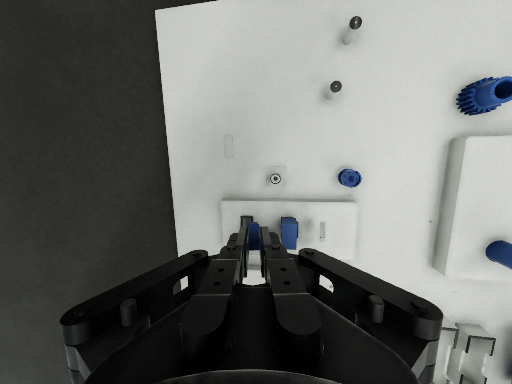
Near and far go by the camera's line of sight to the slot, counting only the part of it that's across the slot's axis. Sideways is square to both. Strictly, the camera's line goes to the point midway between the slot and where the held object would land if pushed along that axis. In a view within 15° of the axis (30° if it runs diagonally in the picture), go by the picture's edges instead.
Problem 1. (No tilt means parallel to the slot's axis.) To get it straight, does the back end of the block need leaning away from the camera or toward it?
Away from the camera
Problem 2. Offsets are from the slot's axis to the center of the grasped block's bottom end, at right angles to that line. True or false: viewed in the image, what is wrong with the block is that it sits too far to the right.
True
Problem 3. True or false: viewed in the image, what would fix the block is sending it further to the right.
False
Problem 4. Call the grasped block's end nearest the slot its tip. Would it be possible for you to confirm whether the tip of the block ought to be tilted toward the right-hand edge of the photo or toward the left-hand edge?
It ought to be tilted toward the right-hand edge.
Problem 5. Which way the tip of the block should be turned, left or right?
It should be turned to the right.
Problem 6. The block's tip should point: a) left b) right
b
